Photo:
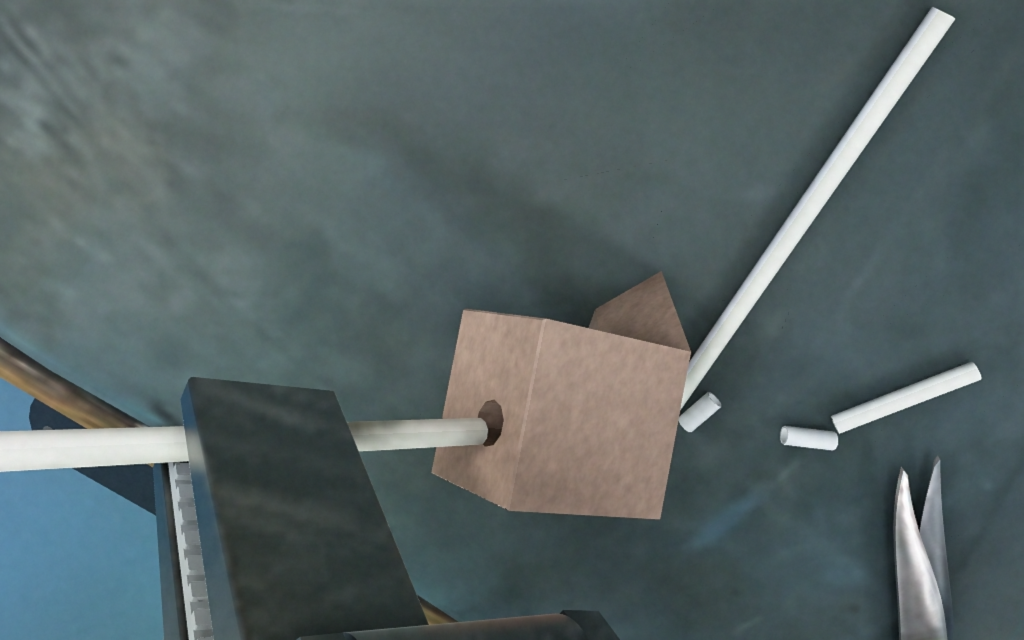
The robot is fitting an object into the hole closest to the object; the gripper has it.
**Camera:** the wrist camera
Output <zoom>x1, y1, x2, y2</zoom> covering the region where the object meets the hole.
<zoom>360, 340, 560, 540</zoom>
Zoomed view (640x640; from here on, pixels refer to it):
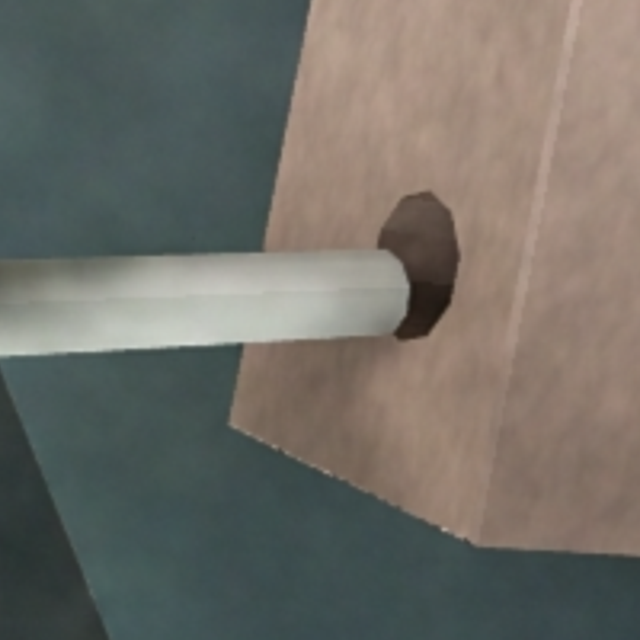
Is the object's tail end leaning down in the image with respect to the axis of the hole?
Yes
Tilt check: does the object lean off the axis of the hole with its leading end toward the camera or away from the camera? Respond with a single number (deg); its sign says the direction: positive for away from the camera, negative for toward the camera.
7
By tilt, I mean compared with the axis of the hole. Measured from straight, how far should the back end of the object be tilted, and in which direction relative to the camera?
7°, away from the camera
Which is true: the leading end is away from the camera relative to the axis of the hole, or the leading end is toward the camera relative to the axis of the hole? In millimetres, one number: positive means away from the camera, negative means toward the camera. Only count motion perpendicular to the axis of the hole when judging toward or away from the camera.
1
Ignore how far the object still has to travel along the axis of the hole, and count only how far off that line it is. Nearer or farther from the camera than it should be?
farther
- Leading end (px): (381, 292)
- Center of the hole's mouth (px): (414, 265)
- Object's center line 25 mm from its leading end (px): (35, 306)
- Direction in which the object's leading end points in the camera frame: [0.74, 0.06, 0.67]
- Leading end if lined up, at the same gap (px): (396, 263)
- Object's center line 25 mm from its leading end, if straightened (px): (14, 247)
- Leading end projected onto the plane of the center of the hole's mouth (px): (399, 294)
